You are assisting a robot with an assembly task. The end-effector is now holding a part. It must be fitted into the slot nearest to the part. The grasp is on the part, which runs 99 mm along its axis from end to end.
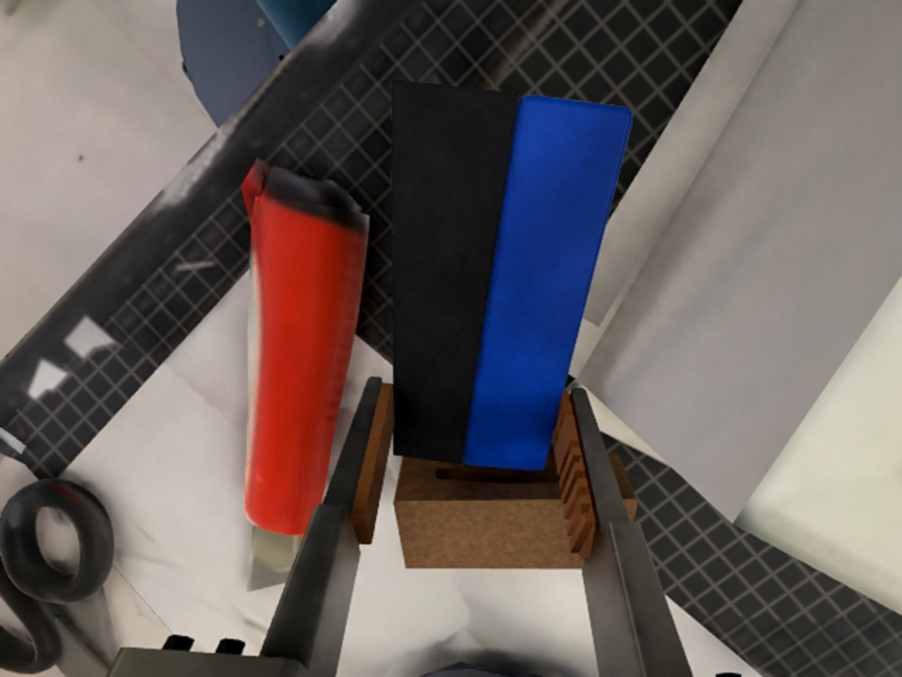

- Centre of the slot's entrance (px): (511,475)
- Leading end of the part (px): (466,461)
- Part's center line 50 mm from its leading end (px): (487,316)
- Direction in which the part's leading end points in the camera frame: [-0.09, 0.87, 0.49]
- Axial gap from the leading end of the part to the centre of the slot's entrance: 5 mm
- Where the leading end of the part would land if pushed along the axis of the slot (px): (467,472)

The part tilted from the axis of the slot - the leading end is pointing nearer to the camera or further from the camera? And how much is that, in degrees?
0 degrees

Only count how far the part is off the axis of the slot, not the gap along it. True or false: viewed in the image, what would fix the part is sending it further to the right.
True

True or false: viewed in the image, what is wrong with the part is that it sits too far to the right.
False

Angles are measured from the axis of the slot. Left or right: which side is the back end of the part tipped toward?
Right

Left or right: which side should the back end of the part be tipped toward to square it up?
Left

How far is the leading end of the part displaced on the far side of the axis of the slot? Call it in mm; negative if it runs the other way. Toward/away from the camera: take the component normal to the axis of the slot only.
+1
